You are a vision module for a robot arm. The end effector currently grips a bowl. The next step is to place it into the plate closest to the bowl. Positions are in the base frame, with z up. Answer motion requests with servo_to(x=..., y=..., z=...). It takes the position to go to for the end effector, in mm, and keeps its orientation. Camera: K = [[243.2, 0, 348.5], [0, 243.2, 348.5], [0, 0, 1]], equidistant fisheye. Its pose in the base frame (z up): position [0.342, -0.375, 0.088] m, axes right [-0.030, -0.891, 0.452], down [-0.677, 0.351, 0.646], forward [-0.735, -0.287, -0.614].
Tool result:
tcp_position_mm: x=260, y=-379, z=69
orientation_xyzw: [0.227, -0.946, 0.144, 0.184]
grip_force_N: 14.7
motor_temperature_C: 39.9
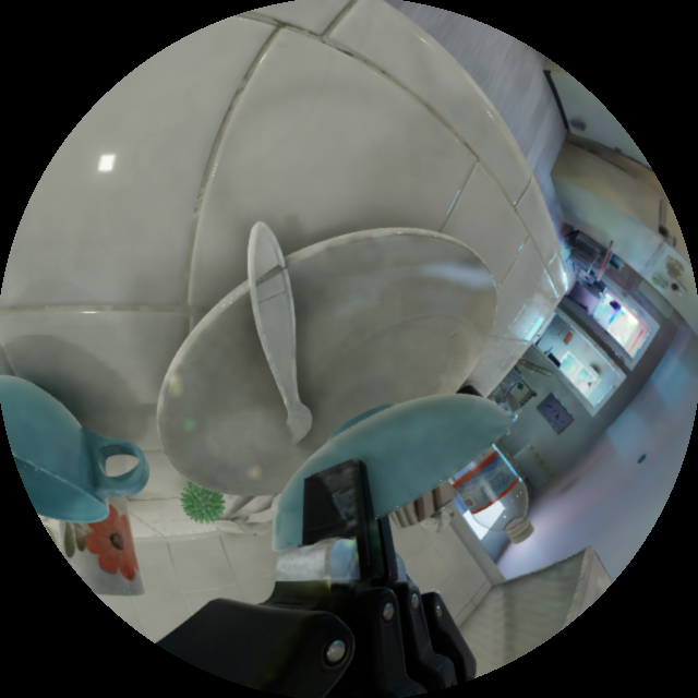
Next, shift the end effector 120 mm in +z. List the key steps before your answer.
Now at x=260, y=-379, z=69
Move by x=0, y=0, z=120
x: 260 + 0 = 260
y: -379 + 0 = -379
z: 69 + 120 = 189
=> servo_to(x=260, y=-379, z=189)
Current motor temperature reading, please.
39.9 C
